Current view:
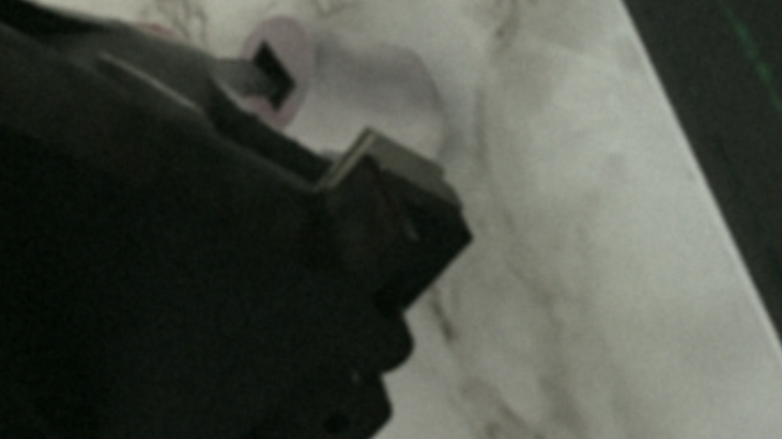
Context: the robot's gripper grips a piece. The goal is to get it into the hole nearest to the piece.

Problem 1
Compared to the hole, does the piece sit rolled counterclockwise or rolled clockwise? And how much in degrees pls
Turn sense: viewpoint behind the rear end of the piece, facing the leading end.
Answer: 1 degree clockwise
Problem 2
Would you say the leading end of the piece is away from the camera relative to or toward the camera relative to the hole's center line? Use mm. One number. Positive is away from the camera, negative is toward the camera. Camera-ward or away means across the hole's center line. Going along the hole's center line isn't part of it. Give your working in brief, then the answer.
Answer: Leading end at (263, 77), hole at (270, 75)
Gap along the axis ≈ 1.5 mm
Pushed straight in, it lands at (269, 78)
Its miss has a component of 0.6 px away from the camera
Scale that way ≈ 2.88 px/mm
Offset = 0.6 / 2.88 = 0.2 mm
Final answer: 0.2
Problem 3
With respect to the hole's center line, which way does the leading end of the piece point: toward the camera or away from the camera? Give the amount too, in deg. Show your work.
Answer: If it were straight, the piece would be seen about 51° from end-on
It's seen about 30° from end-on
Its rear end leans 51 - 30 = 21° toward the camera, so its leading end points away from the camera
Final answer: 21 degrees away
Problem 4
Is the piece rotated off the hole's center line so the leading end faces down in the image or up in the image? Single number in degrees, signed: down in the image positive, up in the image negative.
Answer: -7
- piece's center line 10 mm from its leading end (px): (239, 77)
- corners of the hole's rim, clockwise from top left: (265, 43), (292, 82), (275, 108), (249, 68)
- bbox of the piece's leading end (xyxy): [247, 60, 280, 94]
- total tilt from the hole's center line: 23 degrees
